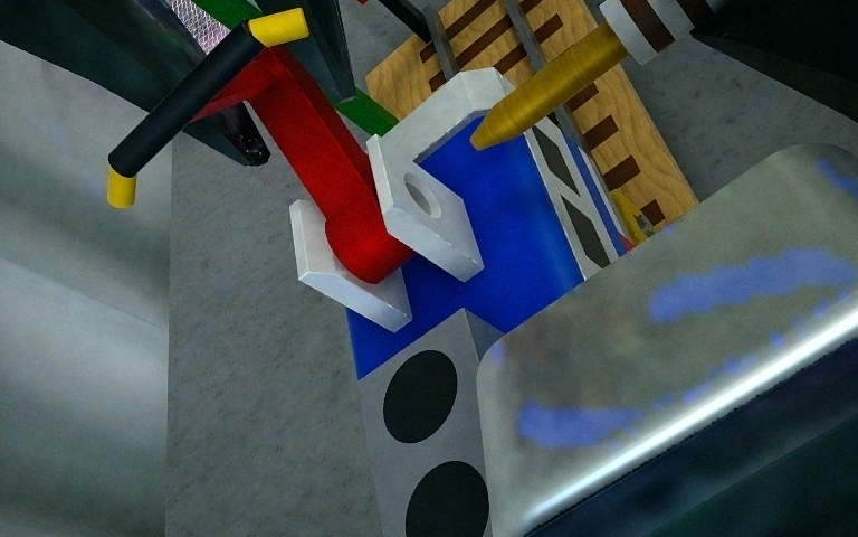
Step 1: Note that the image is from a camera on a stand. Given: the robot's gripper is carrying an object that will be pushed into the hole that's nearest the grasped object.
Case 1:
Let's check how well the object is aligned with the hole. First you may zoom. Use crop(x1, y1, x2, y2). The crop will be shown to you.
crop(350, 10, 620, 280)
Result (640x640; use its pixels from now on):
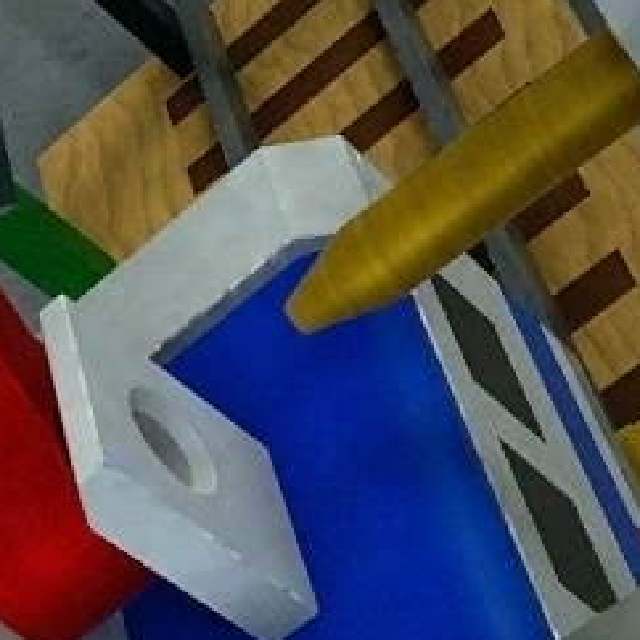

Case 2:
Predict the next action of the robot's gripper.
Move the object 1.9 mm toward the bottom of the picture and 4.3 mm nearer to the camera. Then slide it straight in.
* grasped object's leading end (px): (295, 319)
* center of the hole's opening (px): (171, 440)
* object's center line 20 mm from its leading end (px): (482, 179)
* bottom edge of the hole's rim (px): (206, 487)
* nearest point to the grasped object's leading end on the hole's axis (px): (298, 344)
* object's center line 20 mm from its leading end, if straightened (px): (481, 177)
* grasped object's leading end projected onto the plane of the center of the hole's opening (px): (171, 413)
